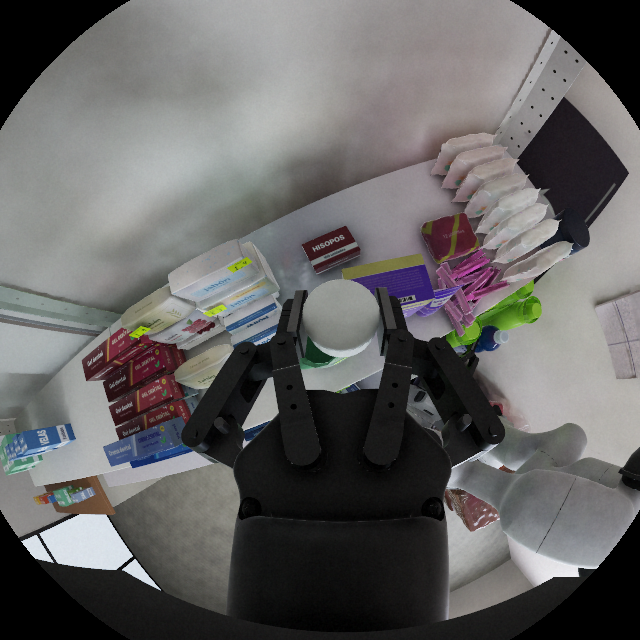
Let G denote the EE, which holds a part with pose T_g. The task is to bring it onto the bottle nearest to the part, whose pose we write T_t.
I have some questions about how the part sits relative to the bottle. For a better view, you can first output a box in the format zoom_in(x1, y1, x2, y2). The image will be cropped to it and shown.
zoom_in(270, 210, 440, 380)
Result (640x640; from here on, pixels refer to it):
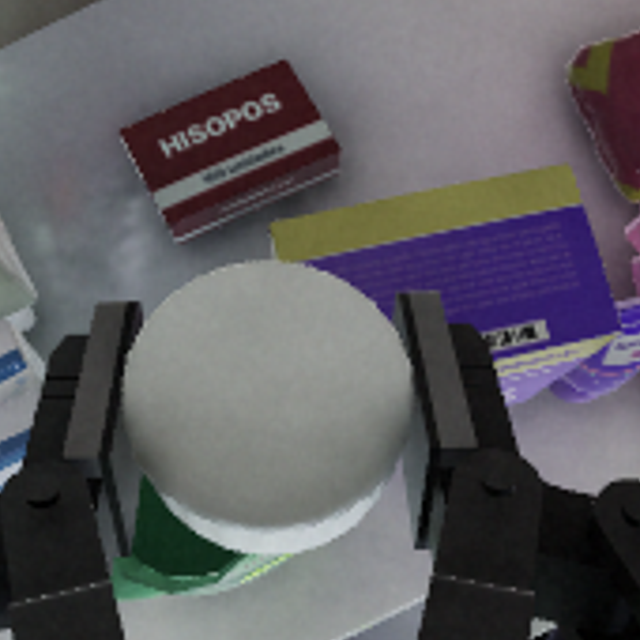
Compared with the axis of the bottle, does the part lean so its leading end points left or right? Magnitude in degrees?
0°
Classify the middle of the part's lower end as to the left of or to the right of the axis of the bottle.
Right
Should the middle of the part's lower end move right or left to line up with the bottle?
Left
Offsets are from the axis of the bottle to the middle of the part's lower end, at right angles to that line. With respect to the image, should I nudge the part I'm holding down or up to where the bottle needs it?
down
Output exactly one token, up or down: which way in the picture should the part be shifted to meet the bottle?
down
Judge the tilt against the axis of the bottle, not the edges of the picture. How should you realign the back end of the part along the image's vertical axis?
Tilt it down
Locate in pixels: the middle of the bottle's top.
(173, 502)
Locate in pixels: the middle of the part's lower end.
(270, 437)
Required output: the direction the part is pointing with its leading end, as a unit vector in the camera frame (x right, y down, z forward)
[0.09, 0.21, 0.97]
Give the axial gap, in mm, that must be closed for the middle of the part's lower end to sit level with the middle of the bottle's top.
Hard to tell from nearly end-on: roughly 20 to 41 mm. A side view would settle it.
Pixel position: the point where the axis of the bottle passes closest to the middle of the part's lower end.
(156, 496)
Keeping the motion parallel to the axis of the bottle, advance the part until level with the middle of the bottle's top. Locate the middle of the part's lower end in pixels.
(271, 451)
